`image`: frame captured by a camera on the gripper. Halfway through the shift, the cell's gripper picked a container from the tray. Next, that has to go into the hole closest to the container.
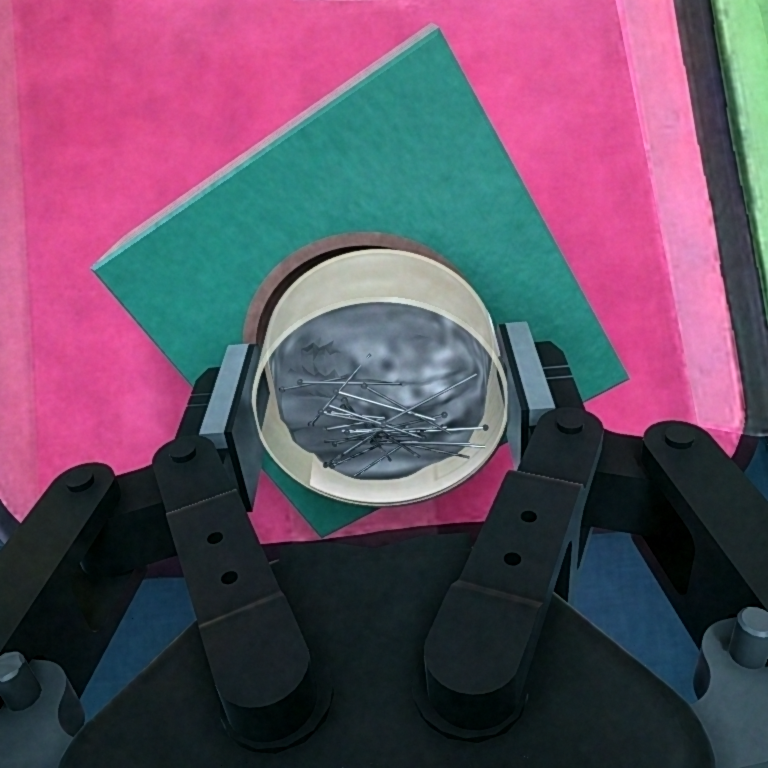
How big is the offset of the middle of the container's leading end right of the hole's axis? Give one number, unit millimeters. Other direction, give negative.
3.7
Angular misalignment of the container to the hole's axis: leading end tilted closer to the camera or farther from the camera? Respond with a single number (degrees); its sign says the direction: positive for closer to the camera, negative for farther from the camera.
6
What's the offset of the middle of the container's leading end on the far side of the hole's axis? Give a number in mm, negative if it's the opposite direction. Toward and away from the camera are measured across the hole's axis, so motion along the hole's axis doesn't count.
-5.3
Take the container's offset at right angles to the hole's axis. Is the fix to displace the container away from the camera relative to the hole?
Yes
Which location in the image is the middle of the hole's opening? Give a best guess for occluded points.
(366, 352)
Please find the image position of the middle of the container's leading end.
(380, 354)
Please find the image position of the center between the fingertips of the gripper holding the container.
(380, 371)
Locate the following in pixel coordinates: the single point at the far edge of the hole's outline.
(364, 446)
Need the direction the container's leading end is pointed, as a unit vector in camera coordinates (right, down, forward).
[0.00, -0.56, 0.83]
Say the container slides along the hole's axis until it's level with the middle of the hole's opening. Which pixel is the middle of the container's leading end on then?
(380, 335)
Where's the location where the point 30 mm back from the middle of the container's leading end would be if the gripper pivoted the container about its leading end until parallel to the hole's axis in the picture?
(380, 413)
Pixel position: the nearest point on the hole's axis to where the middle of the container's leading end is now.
(365, 372)
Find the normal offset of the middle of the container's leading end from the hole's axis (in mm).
6.5 mm
